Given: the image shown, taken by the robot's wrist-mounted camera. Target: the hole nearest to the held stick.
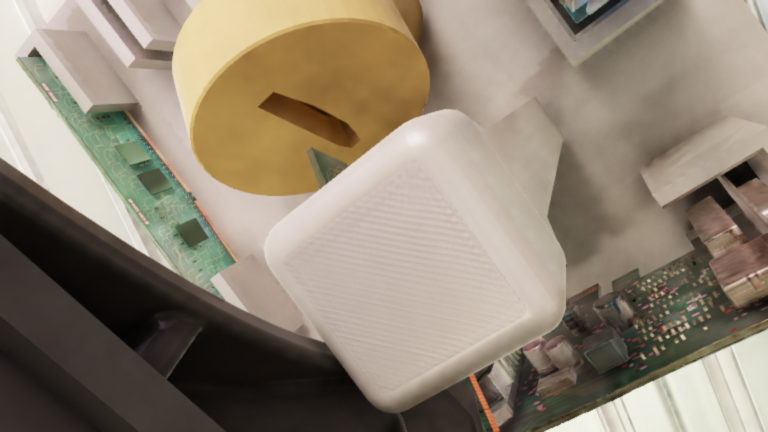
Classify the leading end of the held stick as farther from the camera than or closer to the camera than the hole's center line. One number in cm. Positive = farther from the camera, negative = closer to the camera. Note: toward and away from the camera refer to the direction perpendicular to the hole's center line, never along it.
0.00
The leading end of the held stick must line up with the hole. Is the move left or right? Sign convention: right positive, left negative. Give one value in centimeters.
-0.30
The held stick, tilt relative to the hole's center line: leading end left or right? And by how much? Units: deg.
0.1 degrees left
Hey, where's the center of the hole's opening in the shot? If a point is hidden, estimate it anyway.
[317, 121]
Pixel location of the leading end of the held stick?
[348, 167]
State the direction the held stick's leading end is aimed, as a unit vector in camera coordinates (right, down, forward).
[-0.36, -0.81, 0.47]
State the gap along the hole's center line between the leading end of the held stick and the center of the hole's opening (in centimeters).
1.74
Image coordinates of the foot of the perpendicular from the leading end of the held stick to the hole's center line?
[337, 171]
